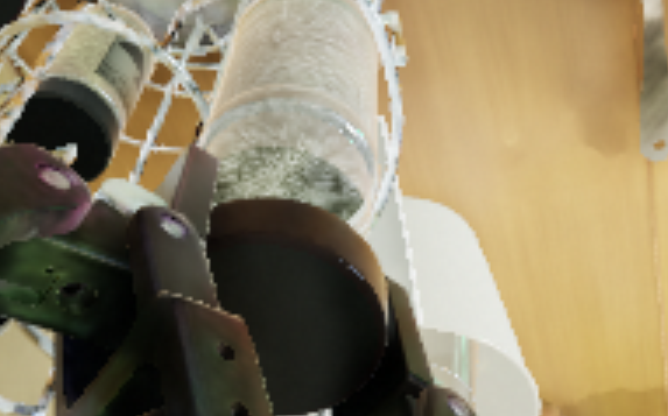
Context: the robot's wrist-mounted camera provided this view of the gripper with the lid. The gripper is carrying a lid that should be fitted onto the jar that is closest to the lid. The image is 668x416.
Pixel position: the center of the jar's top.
(283, 186)

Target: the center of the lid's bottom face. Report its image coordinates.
(271, 293)

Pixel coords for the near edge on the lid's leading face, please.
(287, 197)

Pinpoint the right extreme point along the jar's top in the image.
(377, 201)

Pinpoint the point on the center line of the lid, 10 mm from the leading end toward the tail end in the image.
(266, 326)

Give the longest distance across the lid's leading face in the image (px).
228

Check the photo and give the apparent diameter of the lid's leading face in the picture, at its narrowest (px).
178

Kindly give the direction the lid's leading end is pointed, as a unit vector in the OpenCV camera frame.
[0.09, -0.57, 0.82]

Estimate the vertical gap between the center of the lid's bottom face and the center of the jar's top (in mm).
36.2

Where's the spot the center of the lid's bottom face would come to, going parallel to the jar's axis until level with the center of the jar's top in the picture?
(287, 188)
